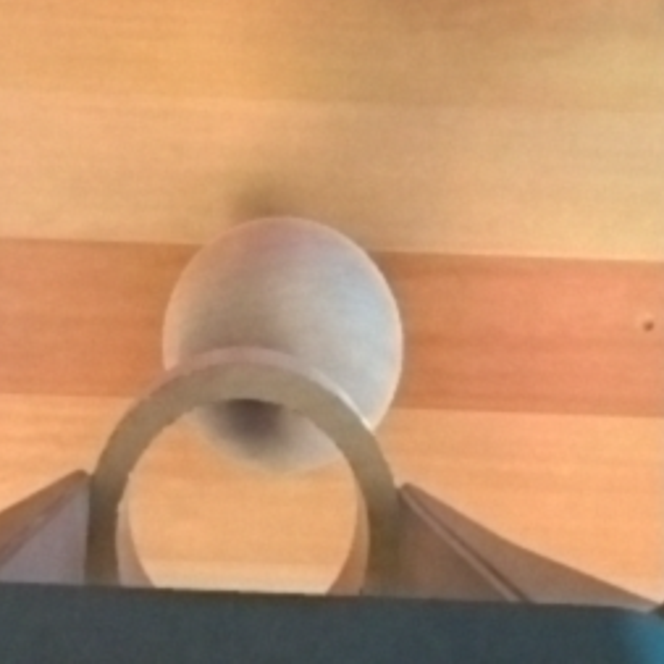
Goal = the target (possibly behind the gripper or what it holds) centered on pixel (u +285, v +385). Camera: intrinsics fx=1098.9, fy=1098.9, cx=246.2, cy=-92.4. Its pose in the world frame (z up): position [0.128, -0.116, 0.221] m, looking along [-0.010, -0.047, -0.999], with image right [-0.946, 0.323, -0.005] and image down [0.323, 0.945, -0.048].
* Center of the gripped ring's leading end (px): (242, 503)
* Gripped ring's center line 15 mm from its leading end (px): (242, 534)
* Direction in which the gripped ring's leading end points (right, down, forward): [0.00, 0.26, 0.97]
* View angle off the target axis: 21 deg
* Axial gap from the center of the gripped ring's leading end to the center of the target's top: 1.40 cm
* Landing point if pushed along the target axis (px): (243, 457)
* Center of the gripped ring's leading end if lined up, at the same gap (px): (288, 423)
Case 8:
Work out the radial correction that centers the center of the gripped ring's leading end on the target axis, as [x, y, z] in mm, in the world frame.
[-9.6, -8.3, 0.0]
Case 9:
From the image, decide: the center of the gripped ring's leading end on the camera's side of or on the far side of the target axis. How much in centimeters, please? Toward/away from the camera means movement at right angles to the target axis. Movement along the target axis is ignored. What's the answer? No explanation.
Far side, 1.08 cm
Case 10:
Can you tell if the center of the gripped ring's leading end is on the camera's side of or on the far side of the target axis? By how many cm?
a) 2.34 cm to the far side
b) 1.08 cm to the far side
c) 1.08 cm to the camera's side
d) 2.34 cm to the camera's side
b
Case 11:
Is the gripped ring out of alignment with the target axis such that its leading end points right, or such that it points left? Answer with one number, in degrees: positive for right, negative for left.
-1
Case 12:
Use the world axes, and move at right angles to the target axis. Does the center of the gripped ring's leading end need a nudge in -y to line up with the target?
Yes
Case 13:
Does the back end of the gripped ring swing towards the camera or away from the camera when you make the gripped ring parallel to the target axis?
Away
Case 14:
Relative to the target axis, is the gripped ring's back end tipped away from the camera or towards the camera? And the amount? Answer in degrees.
Towards, 12 deg
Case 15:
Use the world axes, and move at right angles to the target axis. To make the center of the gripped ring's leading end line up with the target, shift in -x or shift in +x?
-x
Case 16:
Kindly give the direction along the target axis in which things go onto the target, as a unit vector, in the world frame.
[0.00, 0.00, -1.00]
